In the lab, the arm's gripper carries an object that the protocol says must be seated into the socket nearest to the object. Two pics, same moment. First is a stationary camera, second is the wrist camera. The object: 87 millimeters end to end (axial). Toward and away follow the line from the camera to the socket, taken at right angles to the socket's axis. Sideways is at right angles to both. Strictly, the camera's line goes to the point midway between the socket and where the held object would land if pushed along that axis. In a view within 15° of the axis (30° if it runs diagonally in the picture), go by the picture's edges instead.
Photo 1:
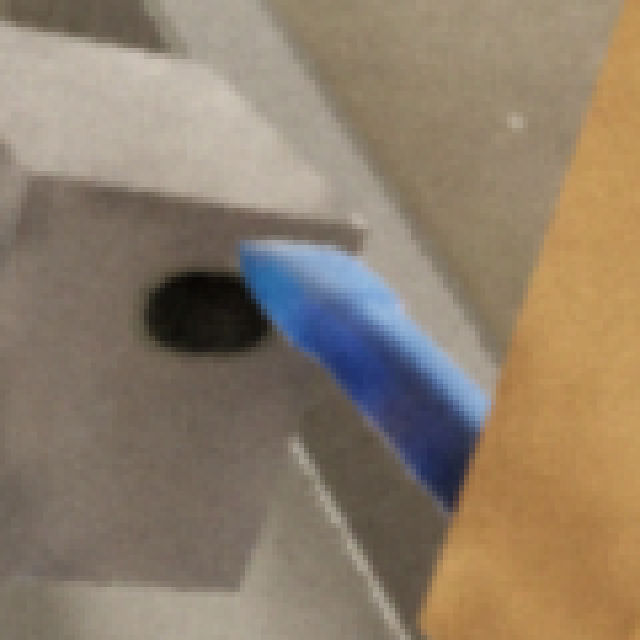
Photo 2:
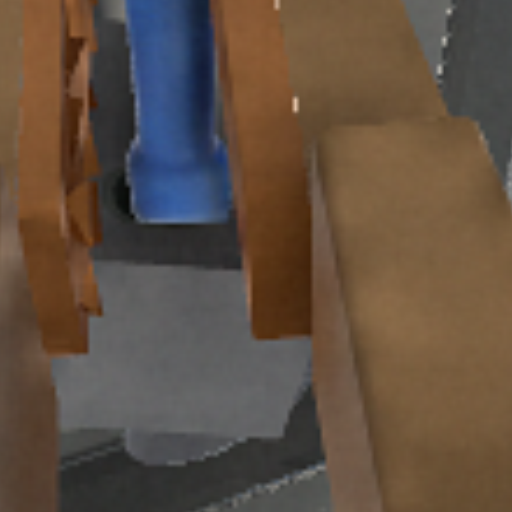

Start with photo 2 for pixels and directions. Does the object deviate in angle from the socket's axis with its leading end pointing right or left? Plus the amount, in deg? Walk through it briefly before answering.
Leading end at (184,220)
20 mm back along its center line: (164,42)
If it were straight, that would be at (220,62)
The difference has a component of 59.0 px left
At about 13.35 px/mm, that's 59.0 / 13.35 = 4.4 mm
Its tail end leans asin(4.4 / 20) = 13° that way, so its leading end points right
So: Right, 13°
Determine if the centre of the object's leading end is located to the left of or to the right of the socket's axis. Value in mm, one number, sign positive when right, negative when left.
2.3
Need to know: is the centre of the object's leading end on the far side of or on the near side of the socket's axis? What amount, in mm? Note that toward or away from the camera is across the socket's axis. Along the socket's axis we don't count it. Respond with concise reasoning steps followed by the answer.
Photo 2: leading end at (184,220), socket at (163,194)
Photo 1: leading end at (280,250), socket at (210,314)
Let g be the gap along the axis, d the offset away from photo 2's camera, and s the offset to the right in photo 2
s ≈ 2.3 mm
In photo 2 it looks -1.7 mm out along the axis: 0.58 g + 0.81 d - 0.01 s = -1.7
In photo 1 it looks 5.7 mm across the axis (right is positive): -0.92 d - 0.4 s = 5.7
Solving: g = 7.2 mm, d = -7.2 mm
So: Near side, 7.2 mm
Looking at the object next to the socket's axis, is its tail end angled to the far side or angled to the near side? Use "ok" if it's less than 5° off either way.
ok
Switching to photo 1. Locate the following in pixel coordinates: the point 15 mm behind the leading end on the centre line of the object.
(417,389)
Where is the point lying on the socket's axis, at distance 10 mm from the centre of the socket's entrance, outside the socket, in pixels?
(269,385)
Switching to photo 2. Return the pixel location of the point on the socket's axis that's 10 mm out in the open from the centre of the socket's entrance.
(177,125)
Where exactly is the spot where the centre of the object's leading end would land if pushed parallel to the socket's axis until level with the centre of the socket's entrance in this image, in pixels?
(173,269)
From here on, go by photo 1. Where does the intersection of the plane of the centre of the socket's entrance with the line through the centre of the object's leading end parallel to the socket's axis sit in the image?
(235,201)
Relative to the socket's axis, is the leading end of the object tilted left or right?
Left
